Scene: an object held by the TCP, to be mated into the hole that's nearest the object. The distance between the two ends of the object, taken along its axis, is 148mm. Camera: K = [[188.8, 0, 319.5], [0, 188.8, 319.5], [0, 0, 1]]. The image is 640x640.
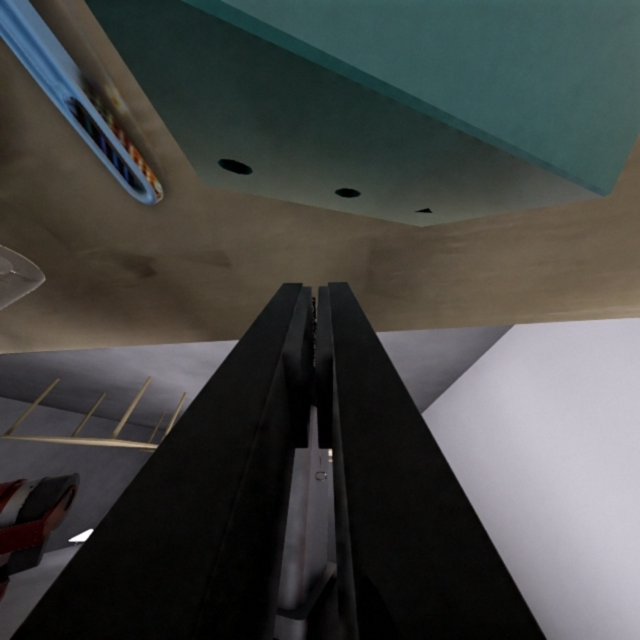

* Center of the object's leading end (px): x=313, y=297
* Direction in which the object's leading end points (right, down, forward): [-0.02, -0.85, -0.53]
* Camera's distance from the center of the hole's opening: 6.5 cm
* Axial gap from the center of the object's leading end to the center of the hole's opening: 30.3 mm
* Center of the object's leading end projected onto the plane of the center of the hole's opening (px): x=321, y=190
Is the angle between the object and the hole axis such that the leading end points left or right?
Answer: Left
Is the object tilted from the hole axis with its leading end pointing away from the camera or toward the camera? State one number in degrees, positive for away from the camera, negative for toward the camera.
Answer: -14.7
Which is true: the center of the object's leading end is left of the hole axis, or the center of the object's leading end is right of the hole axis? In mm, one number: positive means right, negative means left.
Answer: -7.3
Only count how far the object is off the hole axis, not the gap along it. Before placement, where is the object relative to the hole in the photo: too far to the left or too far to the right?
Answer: It's too far to the left.
